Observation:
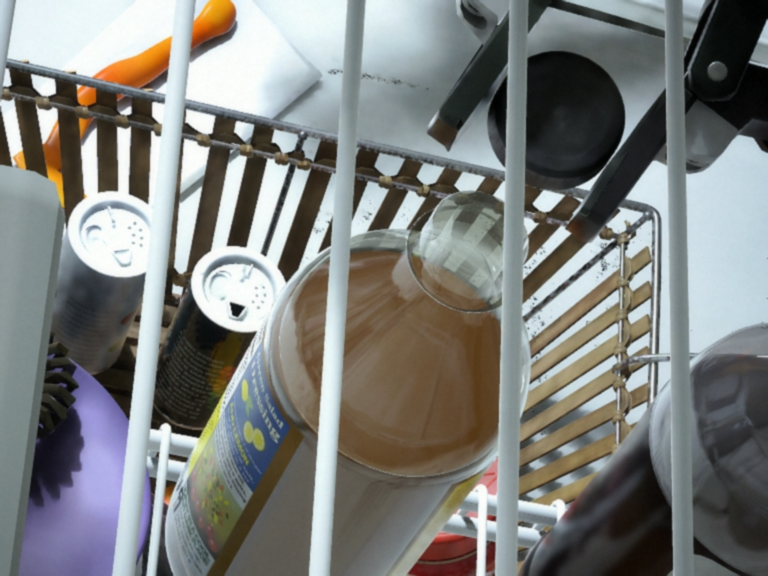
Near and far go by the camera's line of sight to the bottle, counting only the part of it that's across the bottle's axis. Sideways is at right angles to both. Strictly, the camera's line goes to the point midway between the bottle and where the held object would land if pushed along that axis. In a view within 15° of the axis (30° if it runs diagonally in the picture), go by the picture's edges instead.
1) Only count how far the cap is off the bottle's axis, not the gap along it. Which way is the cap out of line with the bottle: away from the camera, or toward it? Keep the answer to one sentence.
It is out of line away from the camera.
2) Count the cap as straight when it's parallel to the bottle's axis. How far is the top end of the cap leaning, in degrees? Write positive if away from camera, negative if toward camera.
-22°
